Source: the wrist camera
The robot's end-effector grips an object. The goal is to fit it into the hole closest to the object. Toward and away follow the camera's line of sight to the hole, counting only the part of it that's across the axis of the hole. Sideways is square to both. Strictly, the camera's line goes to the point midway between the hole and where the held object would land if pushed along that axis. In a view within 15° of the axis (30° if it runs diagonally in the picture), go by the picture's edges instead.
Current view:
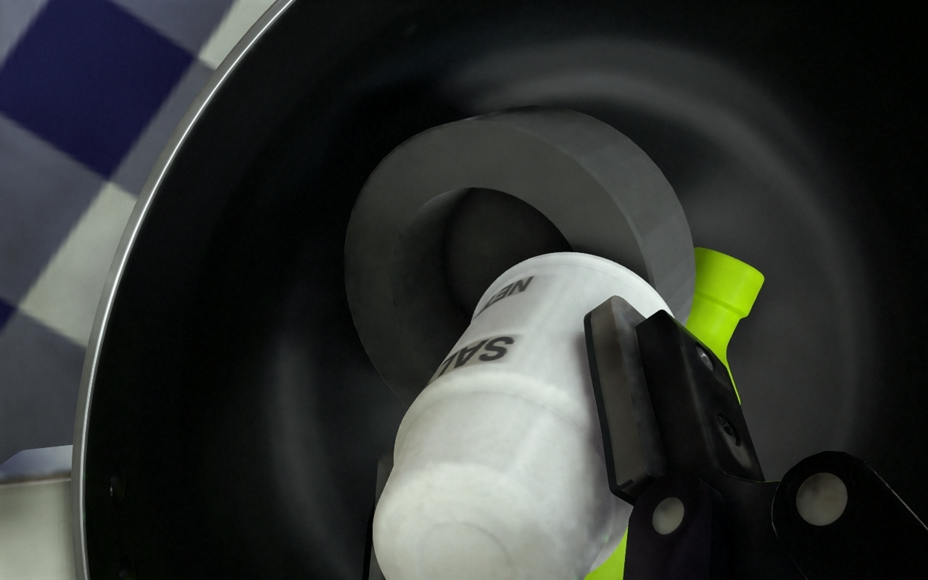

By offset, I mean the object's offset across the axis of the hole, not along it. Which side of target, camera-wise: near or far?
Near.
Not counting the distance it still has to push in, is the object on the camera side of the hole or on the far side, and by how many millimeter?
On the camera side, 13.0 mm.
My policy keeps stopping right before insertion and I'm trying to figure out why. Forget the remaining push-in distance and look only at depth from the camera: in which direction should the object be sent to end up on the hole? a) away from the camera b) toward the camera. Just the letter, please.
a
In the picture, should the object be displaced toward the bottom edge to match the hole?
No
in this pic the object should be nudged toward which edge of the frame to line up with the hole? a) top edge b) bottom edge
a
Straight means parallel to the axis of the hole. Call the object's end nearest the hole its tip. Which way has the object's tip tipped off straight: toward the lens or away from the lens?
Away from the lens, by 6°.
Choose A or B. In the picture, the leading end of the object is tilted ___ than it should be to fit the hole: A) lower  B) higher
B
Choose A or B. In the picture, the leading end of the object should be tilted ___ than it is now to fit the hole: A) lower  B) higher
A
